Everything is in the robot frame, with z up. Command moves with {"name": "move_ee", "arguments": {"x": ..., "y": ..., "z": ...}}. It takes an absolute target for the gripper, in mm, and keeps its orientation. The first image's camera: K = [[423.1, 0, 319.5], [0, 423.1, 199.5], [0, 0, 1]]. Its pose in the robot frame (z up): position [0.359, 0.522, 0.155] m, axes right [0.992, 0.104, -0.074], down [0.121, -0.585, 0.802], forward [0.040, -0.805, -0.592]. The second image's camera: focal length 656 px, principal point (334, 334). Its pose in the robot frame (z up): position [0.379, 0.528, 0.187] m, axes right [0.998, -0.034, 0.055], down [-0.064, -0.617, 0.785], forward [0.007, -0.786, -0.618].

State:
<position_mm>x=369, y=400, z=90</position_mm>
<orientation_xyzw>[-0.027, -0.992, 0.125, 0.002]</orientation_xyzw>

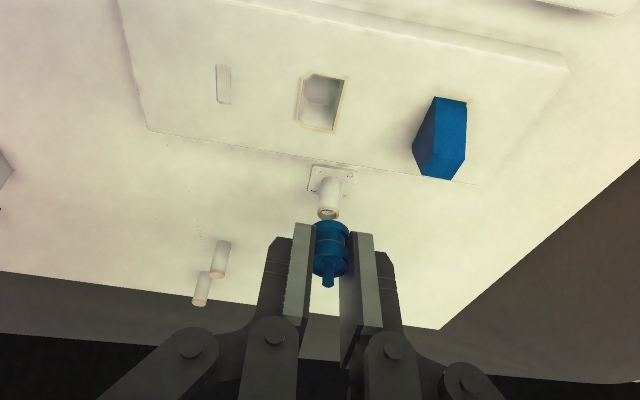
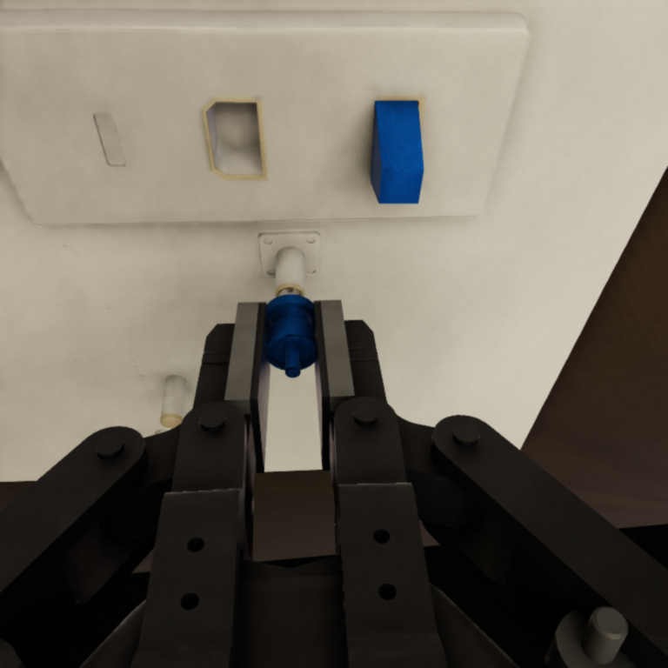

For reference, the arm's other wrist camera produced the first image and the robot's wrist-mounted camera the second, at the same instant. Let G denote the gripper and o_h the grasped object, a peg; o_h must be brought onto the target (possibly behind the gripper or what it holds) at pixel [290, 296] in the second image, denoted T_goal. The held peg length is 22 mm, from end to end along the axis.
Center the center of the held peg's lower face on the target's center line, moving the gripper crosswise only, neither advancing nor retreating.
{"name": "move_ee", "arguments": {"x": 369, "y": 395, "z": 90}}
